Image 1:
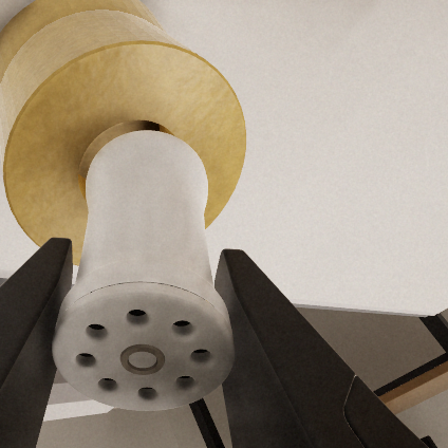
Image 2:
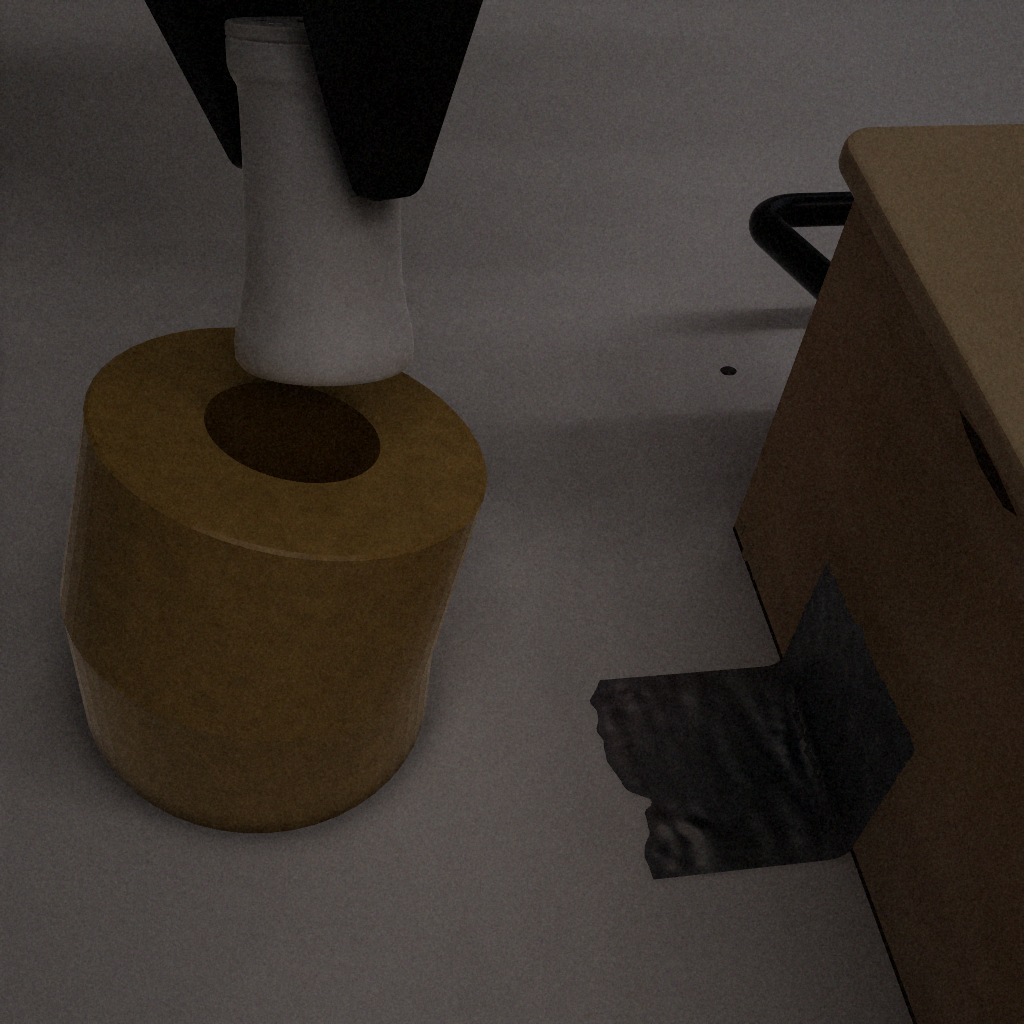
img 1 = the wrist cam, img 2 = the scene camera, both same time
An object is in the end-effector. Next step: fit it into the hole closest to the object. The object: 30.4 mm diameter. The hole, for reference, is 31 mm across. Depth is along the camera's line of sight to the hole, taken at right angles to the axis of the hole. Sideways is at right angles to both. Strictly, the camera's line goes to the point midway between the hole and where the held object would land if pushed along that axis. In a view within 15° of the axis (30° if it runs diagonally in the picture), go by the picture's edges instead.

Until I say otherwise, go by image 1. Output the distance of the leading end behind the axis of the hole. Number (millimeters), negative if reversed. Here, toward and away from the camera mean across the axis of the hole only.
-3.3

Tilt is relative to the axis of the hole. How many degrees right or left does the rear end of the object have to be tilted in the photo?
16° right.

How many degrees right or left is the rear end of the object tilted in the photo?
16° left.
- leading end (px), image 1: [146, 183]
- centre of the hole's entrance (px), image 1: [132, 172]
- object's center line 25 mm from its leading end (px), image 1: [145, 242]
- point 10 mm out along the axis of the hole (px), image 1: [142, 189]
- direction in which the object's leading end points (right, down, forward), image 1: [0.05, -0.59, 0.81]
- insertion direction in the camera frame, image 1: [-0.27, -0.55, 0.79]
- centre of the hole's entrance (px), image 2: [293, 430]
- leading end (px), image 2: [325, 363]
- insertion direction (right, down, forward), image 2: [-0.27, 0.79, 0.55]
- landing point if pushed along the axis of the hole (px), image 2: [310, 425]
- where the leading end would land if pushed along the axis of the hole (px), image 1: [132, 160]

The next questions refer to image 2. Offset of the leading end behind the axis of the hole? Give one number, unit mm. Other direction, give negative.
2.7

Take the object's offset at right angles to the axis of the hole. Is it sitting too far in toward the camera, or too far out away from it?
Too far out away from it

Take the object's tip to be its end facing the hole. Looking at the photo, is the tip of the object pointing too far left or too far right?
It's pointing too far right.

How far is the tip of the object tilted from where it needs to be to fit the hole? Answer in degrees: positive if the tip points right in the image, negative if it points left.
+13°
